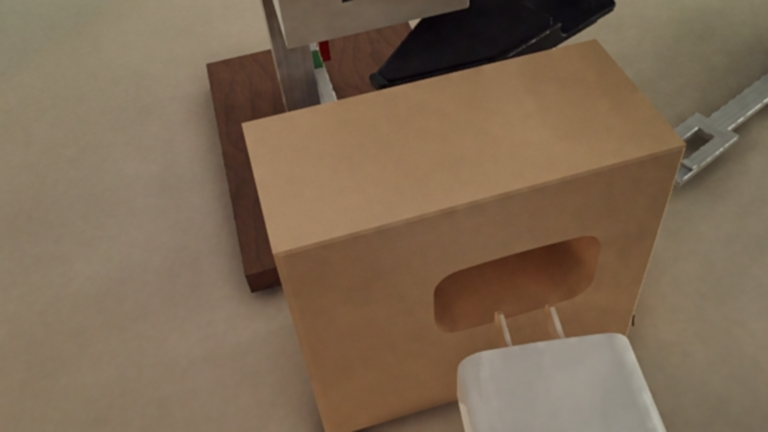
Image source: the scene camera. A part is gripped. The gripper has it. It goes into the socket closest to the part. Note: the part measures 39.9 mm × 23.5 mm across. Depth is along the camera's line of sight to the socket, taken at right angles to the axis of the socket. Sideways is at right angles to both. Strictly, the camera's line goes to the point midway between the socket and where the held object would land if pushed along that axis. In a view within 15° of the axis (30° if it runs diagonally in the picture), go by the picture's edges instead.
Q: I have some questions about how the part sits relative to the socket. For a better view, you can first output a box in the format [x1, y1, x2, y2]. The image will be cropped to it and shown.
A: [350, 132, 650, 432]
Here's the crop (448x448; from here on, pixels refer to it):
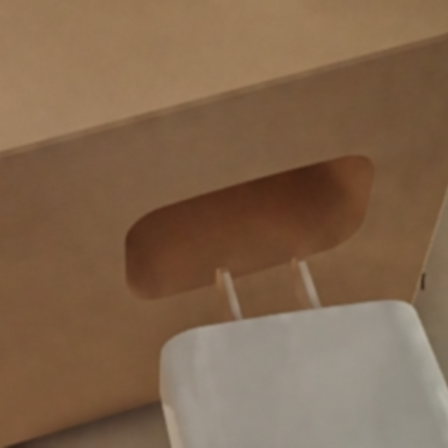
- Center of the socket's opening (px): (249, 230)
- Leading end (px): (257, 267)
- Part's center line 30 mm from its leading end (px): (309, 432)
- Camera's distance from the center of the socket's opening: 18.4 cm
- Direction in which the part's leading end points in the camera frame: [-0.13, -0.73, 0.67]
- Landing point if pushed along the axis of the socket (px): (251, 254)
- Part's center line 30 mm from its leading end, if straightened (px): (338, 425)
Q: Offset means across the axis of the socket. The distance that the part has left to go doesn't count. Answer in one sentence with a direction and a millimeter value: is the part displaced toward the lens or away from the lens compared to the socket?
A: It is displaced 7.1 mm away from the lens.
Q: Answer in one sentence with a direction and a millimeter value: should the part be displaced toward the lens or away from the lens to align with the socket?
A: It should be displaced 7.1 mm toward the lens.
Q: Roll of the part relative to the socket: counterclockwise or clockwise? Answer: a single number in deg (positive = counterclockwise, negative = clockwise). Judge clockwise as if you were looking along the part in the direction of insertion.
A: -1
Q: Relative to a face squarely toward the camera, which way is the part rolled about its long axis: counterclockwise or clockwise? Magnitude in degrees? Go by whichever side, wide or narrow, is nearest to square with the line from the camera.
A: Clockwise, 14°
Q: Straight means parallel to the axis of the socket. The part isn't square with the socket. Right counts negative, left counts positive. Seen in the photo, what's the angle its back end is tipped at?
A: 8°
